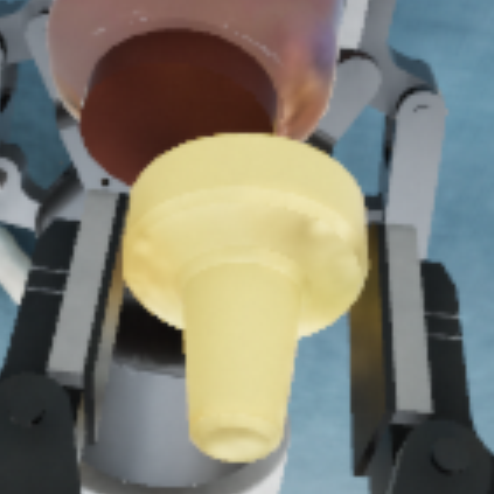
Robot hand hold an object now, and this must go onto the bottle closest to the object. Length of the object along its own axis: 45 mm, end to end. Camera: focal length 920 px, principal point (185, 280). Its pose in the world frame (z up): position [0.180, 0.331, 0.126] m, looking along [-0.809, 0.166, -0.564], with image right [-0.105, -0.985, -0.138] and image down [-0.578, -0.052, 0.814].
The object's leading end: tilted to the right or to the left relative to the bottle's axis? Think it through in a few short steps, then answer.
Leading end at (246, 216)
30 mm back along its center line: (237, 362)
If it were straight, that would be at (227, 362)
The difference has a component of 9.7 px to the right
At about 6.32 px/mm, that's 9.7 / 6.32 = 1.5 mm
Its rear end leans asin(1.5 / 30) = 3° that way, so its leading end points to the left
Answer: Left
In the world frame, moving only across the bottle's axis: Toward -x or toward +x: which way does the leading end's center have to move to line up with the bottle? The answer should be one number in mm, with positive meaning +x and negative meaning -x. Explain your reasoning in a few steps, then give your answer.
Move to the right ≈ -14.7 mm, along [-0.19, -0.98, 0.00]
Move away from the viewer ≈ -1.1 mm, along [-0.98, 0.19, 0.00]
x: -14.7 × -0.19 + -1.1 × -0.98 = 3.9 mm
Answer: 3.9
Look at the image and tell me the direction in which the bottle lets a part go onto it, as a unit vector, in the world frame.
[0.00, 0.00, -1.00]
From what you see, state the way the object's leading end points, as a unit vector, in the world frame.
[-0.01, 0.05, -1.00]
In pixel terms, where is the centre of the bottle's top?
(176, 138)
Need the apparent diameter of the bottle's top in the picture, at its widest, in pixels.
197
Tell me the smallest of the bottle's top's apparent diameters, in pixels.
135
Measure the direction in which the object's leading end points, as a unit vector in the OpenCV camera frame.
[0.08, -0.81, 0.58]
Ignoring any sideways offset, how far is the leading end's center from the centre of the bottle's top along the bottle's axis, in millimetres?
14.6 mm
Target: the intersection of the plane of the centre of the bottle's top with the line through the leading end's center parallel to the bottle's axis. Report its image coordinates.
(254, 155)
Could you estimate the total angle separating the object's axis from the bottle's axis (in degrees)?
3
